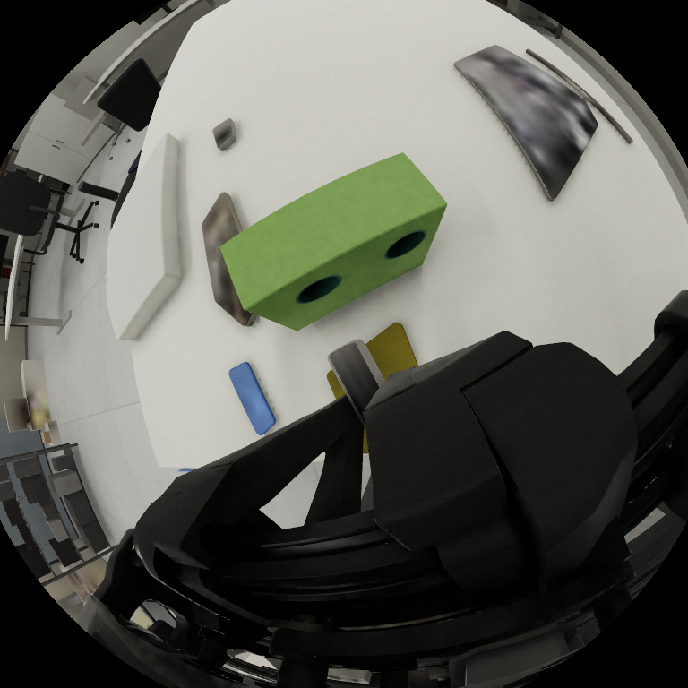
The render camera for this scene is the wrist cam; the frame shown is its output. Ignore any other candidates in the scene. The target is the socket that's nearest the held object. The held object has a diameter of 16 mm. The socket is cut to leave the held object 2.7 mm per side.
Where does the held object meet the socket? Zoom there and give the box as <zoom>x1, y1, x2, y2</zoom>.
<zoom>190, 200, 410, 420</zoom>
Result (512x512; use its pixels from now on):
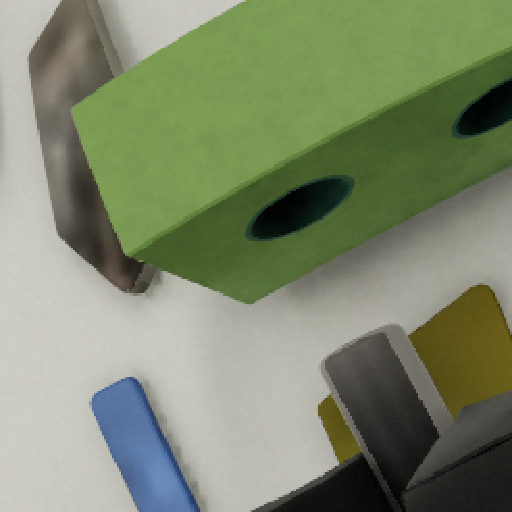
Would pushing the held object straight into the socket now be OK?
Not yet. Move the held object 2.0 mm right and 10.6 mm farther from the camera. Then push it straight in.
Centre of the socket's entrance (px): (300, 209)
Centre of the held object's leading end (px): (356, 341)
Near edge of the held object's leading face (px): (354, 337)
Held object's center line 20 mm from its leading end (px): (412, 444)
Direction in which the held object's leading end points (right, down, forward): [-0.47, -0.88, 0.09]
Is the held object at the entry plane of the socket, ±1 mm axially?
No
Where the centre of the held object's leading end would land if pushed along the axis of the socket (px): (281, 197)
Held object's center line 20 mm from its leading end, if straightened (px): (411, 445)
